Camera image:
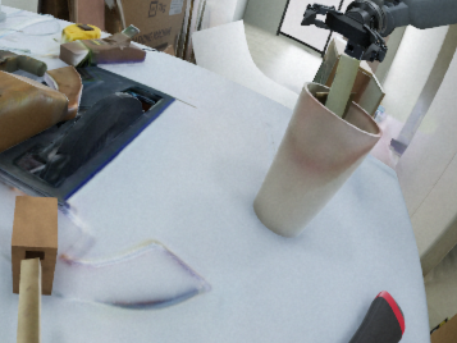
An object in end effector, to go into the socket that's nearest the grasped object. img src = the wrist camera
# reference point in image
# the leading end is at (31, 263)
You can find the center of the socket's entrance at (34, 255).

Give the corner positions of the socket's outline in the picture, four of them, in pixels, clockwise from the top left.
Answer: (24, 250), (45, 251), (44, 260), (24, 259)

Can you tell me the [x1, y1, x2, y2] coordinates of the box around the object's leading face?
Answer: [20, 257, 41, 268]

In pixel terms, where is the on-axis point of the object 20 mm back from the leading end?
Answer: (30, 295)

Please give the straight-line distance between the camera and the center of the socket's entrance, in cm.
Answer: 17.9 cm

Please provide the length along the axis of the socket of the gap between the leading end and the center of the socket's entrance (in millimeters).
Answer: 11.6

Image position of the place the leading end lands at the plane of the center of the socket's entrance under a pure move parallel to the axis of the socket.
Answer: (32, 243)

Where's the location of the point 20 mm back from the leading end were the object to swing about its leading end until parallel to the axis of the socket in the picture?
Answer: (29, 300)

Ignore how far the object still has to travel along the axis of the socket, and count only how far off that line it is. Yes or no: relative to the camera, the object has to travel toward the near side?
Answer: No

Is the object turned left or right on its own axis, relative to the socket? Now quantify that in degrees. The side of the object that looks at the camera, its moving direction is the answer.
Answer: Unclear from this view: probably between 38 degrees left and 8 degrees left. I'd look again from closer, or from another side.

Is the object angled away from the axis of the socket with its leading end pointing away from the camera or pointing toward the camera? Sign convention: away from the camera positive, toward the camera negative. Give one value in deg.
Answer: 11

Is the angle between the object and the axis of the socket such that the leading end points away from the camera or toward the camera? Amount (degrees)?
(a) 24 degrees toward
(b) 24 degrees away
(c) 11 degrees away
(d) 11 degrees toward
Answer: c

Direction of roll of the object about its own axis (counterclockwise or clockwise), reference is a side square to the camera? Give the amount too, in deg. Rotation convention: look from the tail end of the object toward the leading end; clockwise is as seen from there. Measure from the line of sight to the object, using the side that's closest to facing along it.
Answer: Can't tell exactly from this view: somewhere between 2 degrees clockwise and 28 degrees counterclockwise. A closer look or another angle would help.
